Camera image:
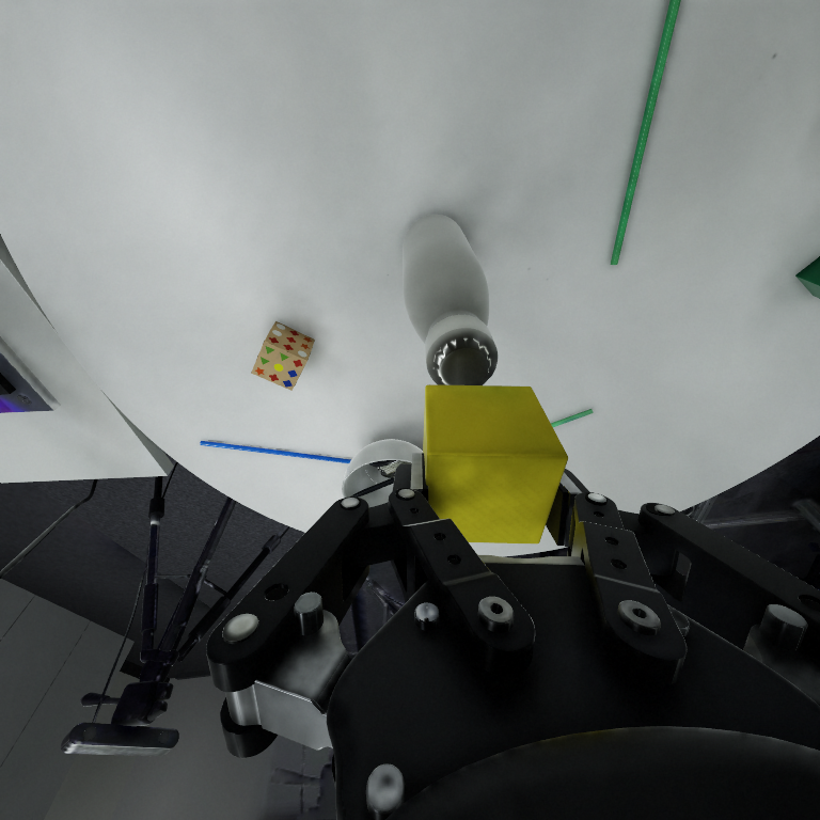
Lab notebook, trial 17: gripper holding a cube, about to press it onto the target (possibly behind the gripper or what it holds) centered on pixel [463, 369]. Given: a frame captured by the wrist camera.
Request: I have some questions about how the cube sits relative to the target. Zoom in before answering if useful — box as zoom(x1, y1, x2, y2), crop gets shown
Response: zoom(360, 310, 610, 560)
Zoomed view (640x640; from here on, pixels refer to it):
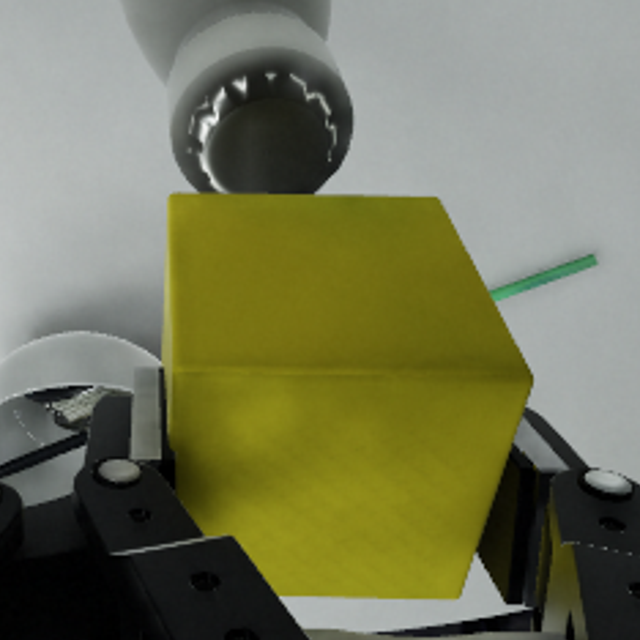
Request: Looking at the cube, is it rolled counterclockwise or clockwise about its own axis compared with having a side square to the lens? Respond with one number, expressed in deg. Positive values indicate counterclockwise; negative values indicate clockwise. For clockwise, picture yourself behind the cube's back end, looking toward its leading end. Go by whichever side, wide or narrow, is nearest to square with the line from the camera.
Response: -15
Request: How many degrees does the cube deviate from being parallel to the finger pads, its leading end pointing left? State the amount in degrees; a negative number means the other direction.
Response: 0
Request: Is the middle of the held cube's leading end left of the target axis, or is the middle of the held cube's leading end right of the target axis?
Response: left
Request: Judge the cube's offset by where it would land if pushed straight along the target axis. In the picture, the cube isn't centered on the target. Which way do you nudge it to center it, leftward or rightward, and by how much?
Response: Rightward, 2.5 mm
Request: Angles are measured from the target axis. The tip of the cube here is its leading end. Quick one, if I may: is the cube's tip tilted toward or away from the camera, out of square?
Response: Away
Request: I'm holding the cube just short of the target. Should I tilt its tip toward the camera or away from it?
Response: Toward the camera.
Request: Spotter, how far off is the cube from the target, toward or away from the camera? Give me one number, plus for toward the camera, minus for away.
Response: -6.3 mm
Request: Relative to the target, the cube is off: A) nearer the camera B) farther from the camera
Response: B
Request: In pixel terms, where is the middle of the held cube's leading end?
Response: (289, 300)
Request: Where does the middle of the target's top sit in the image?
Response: (266, 153)
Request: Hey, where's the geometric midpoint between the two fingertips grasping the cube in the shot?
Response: (296, 417)
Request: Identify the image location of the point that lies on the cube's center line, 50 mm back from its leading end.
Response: (331, 497)
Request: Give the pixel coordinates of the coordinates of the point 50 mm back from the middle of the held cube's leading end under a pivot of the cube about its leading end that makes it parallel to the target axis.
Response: (340, 520)
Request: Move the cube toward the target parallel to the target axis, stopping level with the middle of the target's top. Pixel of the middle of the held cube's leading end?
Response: (261, 177)
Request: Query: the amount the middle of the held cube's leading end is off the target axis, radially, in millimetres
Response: 6.7 mm
